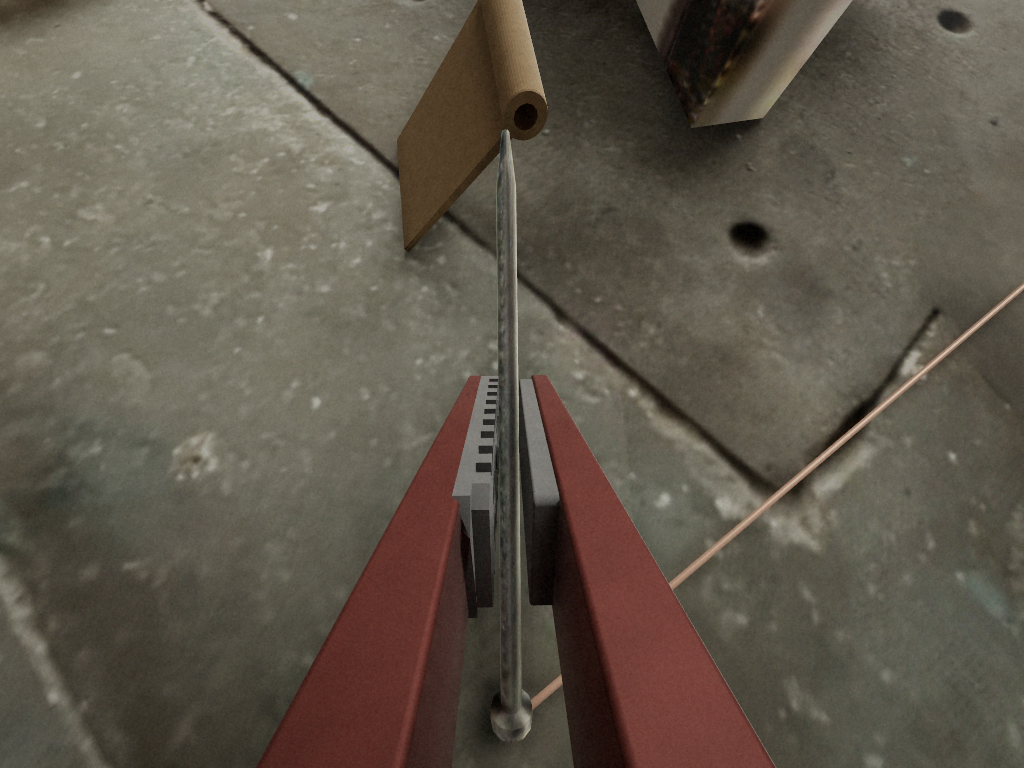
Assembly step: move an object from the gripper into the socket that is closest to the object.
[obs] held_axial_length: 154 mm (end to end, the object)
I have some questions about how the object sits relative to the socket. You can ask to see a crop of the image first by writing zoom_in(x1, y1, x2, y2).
zoom_in(430, 80, 580, 230)
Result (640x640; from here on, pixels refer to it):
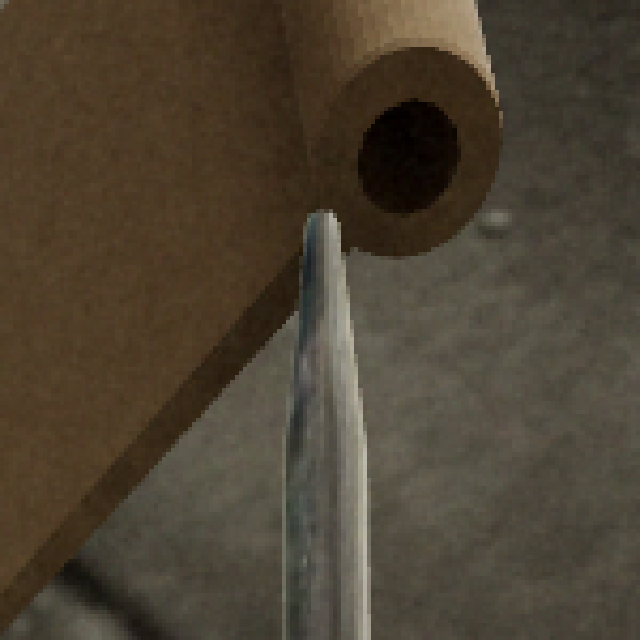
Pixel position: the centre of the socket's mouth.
(408, 159)
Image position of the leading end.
(322, 224)
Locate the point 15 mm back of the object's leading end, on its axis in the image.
(325, 471)
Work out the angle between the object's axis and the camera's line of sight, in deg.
50 deg
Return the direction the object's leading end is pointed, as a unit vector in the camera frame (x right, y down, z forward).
[-0.01, -1.00, -0.01]
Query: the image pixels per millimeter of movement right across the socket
16.7
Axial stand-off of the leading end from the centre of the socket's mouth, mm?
4.4 mm
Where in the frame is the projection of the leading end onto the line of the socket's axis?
(419, 212)
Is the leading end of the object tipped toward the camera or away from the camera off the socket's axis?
toward
